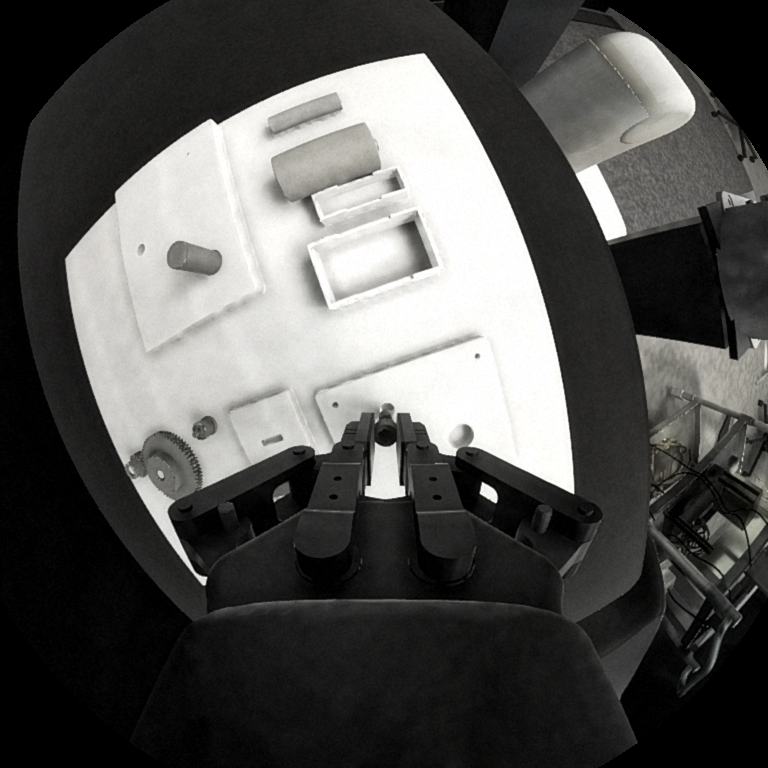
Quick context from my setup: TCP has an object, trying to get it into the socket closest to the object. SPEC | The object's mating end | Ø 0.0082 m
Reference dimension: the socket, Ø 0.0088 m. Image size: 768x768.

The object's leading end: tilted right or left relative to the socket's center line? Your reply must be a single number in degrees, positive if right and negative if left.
0
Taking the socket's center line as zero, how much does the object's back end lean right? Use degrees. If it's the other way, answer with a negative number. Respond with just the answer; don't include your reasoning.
0
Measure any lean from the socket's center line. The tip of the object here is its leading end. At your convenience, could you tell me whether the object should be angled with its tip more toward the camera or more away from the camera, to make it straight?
Away
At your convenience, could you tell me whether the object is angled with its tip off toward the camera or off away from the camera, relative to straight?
Toward
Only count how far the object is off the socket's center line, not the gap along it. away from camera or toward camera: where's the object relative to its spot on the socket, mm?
away from camera, 2 mm
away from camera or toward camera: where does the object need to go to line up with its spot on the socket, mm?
toward camera, 2 mm
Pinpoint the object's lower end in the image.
(386, 415)
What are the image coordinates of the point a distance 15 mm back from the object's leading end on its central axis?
(386, 425)
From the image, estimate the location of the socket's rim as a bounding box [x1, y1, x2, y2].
[379, 402, 394, 416]
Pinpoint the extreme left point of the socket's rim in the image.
(379, 409)
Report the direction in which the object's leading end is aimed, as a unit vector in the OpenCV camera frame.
[0.03, -0.27, 0.96]
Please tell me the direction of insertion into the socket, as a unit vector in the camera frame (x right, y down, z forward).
[0.03, -0.22, 0.98]
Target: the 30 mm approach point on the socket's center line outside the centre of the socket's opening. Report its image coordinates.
(386, 427)
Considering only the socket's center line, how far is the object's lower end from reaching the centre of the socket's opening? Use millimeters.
6 mm
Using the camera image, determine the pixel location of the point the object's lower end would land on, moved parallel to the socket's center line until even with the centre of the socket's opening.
(386, 412)
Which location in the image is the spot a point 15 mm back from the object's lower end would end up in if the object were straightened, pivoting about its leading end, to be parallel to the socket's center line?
(386, 424)
